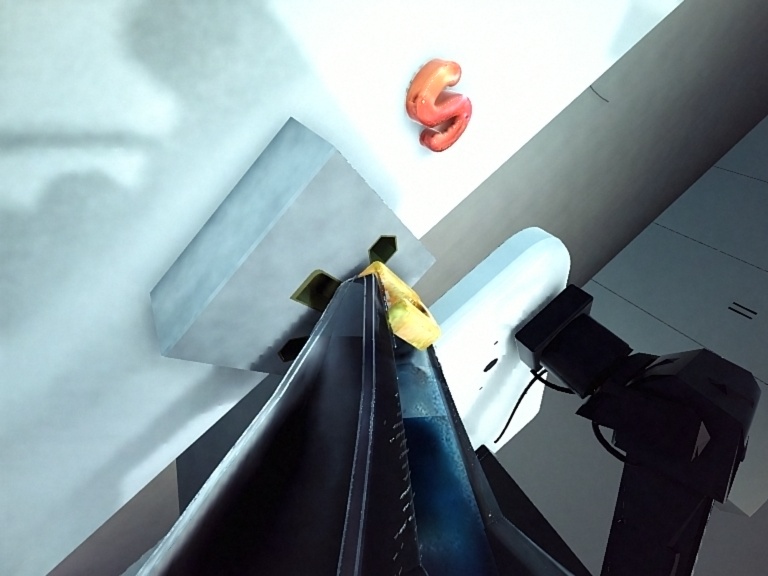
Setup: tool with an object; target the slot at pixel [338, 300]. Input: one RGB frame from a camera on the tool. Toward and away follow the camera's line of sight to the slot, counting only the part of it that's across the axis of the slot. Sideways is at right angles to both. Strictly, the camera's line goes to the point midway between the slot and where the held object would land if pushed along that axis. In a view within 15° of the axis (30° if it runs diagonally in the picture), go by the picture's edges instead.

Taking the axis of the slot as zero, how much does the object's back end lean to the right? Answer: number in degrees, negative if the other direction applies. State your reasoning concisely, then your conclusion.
Leading end at (388, 282)
20 mm back along its center line: (421, 332)
If it were straight, that would be at (431, 327)
The difference has a component of 11.5 px to the left
At about 3.91 px/mm, that's 11.5 / 3.91 = 2.9 mm
Its back end leans asin(2.9 / 20) = 8° that way, so its leading end points to the right
=> -8
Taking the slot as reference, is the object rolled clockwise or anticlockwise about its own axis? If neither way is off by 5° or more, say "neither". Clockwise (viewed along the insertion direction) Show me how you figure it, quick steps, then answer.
Across its leading end, its midline runs from (379, 290) to (397, 275)
Matched to the slot, that would run from (379, 290) to (396, 274)
So it's rolled about 1° clockwise
=> neither
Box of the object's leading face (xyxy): [355, 255, 415, 305]
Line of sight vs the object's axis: 49°
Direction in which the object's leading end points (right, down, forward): [-0.41, -0.64, 0.65]
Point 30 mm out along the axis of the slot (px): (395, 374)
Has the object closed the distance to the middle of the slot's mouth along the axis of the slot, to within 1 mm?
No
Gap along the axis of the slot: 6.7 mm
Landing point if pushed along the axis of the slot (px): (375, 270)
